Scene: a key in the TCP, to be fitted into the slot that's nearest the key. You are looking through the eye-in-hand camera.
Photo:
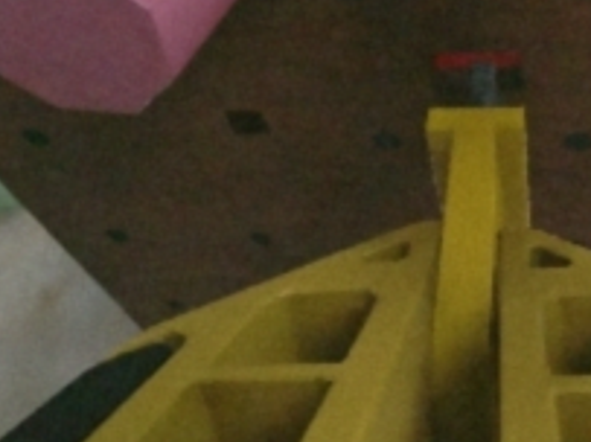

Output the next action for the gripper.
Swing the key's back end 2° away from the viewer, pivoting on its leading end. Move the key 2.4 mm to the left and 1.2 mm toward the viewer. Then push it straight in.
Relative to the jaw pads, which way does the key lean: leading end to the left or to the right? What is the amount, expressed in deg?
1° right
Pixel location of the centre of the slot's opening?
(474, 71)
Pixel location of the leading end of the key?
(485, 93)
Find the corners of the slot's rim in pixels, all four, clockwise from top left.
(423, 54), (522, 53), (523, 88), (429, 88)
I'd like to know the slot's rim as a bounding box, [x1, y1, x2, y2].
[423, 53, 523, 88]
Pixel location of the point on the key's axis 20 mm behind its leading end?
(480, 188)
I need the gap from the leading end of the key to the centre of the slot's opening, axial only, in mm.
4.0
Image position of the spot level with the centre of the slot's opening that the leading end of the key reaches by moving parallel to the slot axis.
(486, 77)
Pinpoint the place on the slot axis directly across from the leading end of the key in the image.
(472, 87)
